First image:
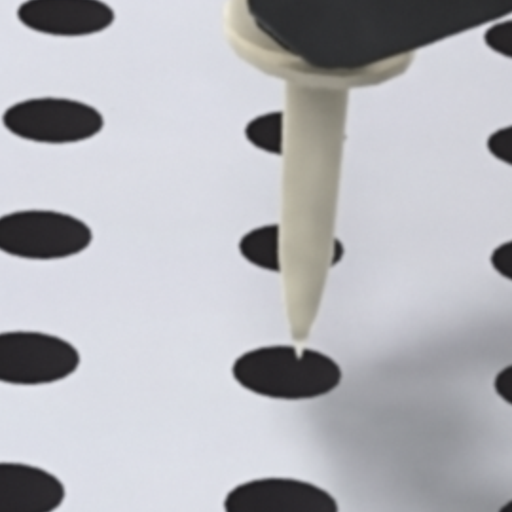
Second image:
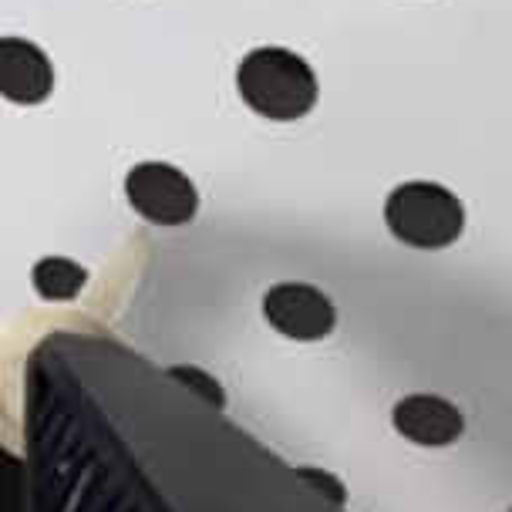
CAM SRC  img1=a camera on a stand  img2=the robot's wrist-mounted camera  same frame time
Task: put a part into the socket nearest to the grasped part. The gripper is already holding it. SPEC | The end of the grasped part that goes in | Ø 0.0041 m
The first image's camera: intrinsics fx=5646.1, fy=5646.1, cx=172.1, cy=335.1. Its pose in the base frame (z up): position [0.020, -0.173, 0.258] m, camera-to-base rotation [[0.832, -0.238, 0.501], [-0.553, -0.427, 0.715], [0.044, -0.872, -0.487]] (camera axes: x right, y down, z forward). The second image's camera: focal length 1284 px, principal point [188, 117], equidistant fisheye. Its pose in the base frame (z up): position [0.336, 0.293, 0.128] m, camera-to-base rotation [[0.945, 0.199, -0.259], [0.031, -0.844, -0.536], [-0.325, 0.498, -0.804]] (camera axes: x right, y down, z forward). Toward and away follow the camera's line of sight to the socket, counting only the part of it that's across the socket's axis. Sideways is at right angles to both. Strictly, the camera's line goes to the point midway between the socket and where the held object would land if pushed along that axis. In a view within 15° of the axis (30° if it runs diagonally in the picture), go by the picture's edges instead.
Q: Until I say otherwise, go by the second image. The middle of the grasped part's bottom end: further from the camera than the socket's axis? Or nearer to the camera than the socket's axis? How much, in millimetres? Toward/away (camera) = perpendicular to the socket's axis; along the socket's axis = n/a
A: 2.7 mm further
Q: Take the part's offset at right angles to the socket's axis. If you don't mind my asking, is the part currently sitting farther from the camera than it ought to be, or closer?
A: farther
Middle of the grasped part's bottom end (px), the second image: [148, 221]
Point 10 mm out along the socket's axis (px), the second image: [133, 237]
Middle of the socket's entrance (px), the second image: [161, 194]
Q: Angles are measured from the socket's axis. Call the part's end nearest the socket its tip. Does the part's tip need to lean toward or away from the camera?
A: It needs to lean toward the camera.
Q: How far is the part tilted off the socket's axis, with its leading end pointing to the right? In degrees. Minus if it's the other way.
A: -1
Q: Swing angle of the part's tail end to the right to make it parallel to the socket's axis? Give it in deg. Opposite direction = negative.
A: -1
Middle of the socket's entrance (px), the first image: [286, 372]
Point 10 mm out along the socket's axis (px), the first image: [292, 278]
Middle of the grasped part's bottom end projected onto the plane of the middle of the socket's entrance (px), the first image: [297, 386]
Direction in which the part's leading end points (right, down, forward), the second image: [0.29, -0.47, 0.83]
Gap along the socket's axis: 2.8 mm
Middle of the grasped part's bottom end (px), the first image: [298, 360]
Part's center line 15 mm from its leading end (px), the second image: [109, 287]
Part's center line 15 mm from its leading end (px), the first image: [308, 212]
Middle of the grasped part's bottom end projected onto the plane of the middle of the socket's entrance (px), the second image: [155, 209]
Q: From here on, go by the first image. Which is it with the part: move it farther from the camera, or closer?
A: Move it farther from the camera, 2.5 mm.
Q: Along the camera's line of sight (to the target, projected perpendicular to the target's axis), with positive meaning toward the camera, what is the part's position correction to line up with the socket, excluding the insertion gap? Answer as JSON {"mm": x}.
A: {"mm": -2.5}
